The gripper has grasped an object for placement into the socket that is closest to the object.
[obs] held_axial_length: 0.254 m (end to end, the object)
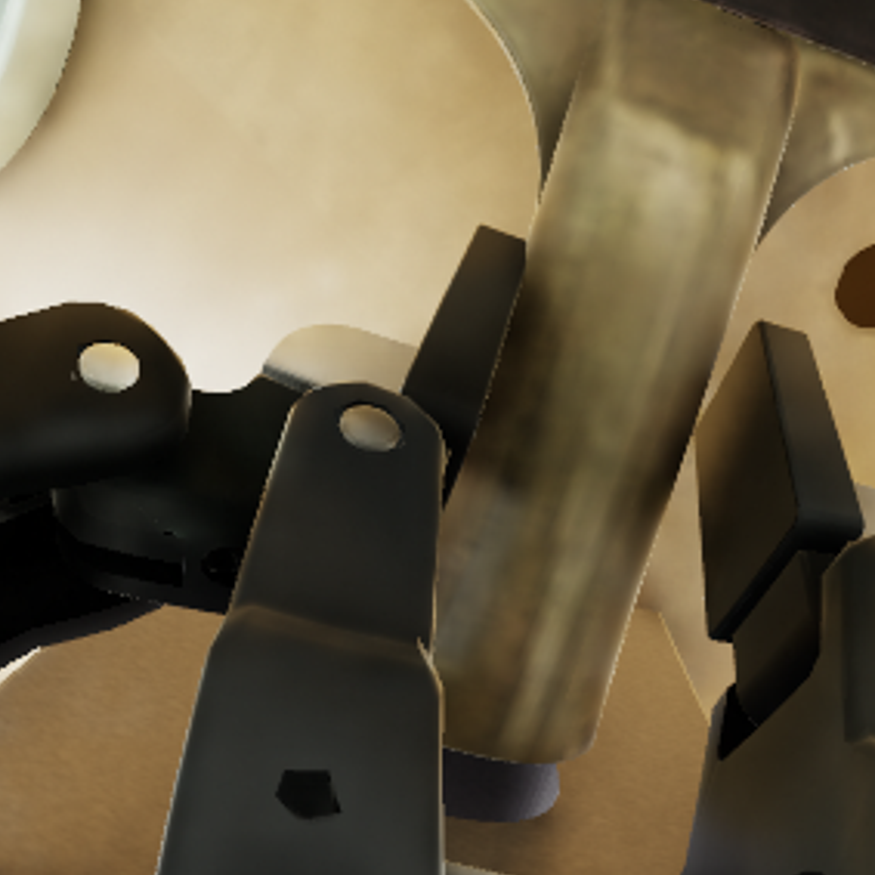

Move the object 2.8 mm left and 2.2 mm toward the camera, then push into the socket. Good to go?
Yes. It's already straight, so go ahead.

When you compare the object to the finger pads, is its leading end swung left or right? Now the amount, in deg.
Right, 1 degree

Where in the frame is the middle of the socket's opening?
(433, 749)

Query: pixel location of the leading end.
(470, 705)

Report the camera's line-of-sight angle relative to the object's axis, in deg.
56 degrees

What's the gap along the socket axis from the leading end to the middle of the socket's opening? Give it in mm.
8.2 mm

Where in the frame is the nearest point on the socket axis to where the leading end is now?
(447, 707)

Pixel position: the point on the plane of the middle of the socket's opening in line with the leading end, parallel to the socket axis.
(456, 747)

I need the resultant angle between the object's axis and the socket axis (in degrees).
2 degrees
